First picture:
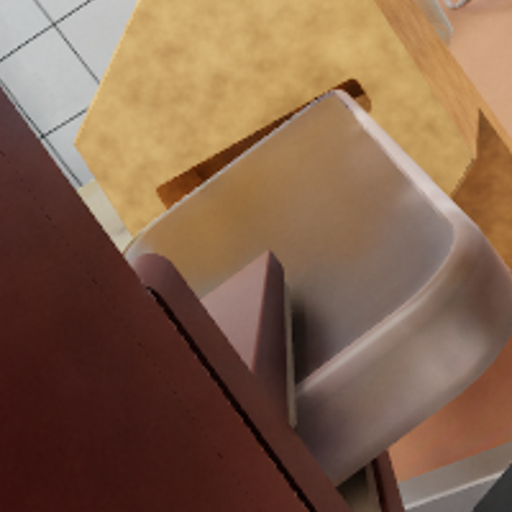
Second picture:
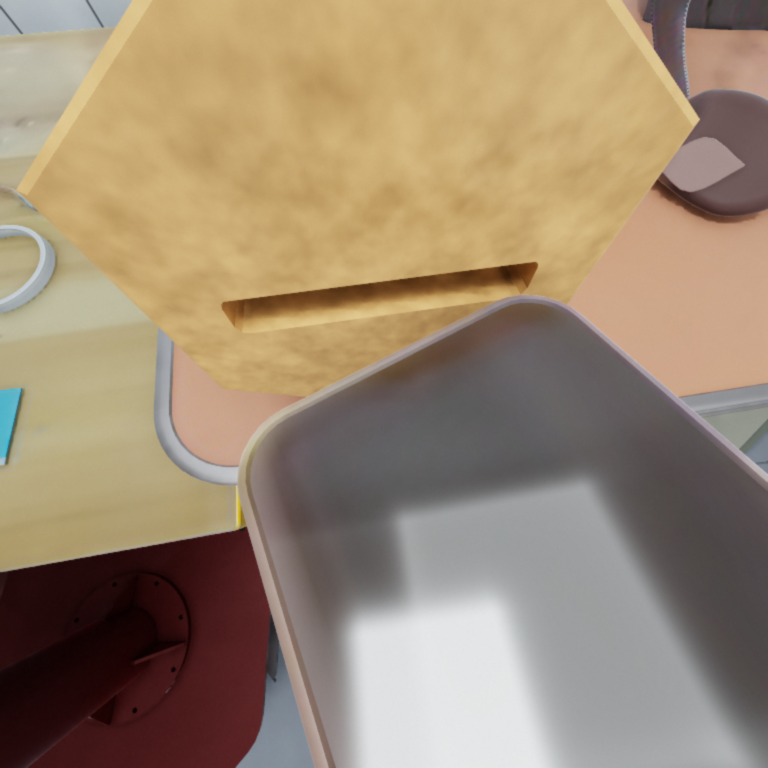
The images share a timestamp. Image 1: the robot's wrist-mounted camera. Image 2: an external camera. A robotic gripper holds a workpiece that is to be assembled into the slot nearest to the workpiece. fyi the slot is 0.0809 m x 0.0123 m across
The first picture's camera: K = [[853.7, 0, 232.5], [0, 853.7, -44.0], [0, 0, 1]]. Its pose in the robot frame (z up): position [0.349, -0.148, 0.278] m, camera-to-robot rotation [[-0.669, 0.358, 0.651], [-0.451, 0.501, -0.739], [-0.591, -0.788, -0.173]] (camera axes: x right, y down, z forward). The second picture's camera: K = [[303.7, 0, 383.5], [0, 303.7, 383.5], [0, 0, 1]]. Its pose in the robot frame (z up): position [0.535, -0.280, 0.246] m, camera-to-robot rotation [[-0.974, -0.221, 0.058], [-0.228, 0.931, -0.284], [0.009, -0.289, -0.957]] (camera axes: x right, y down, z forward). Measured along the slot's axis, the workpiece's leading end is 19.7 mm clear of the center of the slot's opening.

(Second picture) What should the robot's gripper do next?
Swing the workpiece's tail end 19° to the left, pivoting on its leading end. Roll it 4° clockwise, as seen from its tail end. Shift the workpiece 0.5 mm to the right. Then slide it straight in.
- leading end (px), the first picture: (242, 176)
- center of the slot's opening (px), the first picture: (259, 151)
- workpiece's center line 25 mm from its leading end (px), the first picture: (241, 196)
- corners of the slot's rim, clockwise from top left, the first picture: (153, 188), (354, 75), (376, 109), (173, 219)
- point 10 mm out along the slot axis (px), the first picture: (251, 163)
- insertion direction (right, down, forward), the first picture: [0.28, -0.16, 0.95]
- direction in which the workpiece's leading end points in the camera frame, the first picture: [0.02, 0.04, 1.00]
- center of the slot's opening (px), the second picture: (384, 299)
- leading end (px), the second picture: (396, 361)
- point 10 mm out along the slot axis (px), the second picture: (391, 328)
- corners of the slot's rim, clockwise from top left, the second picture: (217, 302), (541, 261), (522, 296), (240, 334)
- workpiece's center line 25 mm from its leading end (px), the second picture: (458, 453)
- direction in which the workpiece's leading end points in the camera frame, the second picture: [-0.47, -0.76, 0.45]
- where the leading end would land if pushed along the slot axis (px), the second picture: (383, 299)
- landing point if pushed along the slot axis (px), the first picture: (258, 152)

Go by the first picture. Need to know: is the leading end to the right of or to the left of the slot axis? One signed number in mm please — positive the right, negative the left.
-0.4
